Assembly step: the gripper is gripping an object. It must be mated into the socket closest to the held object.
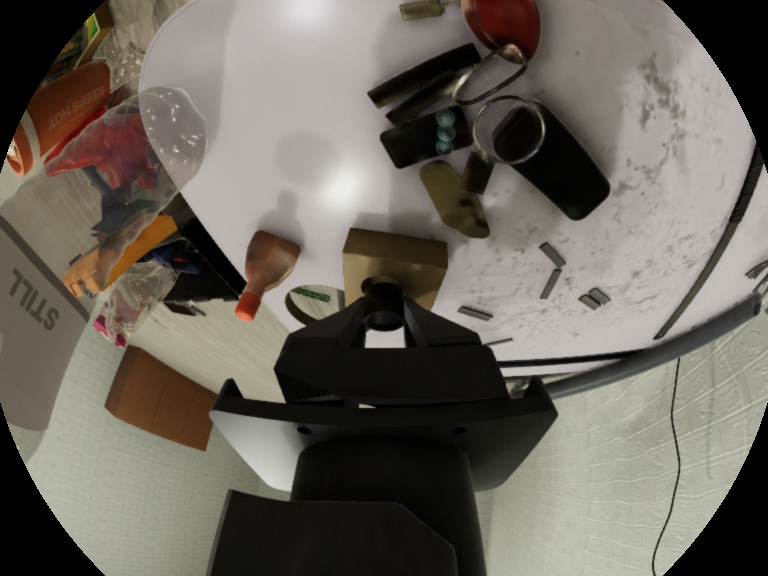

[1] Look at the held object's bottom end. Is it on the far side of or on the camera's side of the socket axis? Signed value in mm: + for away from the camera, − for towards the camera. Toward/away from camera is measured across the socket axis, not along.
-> 0
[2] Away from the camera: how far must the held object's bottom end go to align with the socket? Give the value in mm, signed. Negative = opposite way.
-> 0
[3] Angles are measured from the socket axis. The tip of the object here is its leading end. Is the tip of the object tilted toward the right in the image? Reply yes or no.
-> no
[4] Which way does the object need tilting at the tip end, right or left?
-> Right
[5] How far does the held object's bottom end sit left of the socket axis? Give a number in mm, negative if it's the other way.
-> -2
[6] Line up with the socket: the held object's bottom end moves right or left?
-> Left
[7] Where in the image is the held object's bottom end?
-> (384, 294)
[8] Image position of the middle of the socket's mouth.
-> (382, 289)
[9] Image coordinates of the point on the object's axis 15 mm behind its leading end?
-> (384, 315)
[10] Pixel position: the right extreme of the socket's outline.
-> (403, 293)
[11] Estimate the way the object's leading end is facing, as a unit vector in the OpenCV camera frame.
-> [0.00, -0.81, 0.59]
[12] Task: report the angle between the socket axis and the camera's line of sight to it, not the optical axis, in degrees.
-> 54°
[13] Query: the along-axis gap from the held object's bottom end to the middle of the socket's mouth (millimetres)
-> 3 mm
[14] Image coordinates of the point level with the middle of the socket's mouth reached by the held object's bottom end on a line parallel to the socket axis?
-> (384, 290)
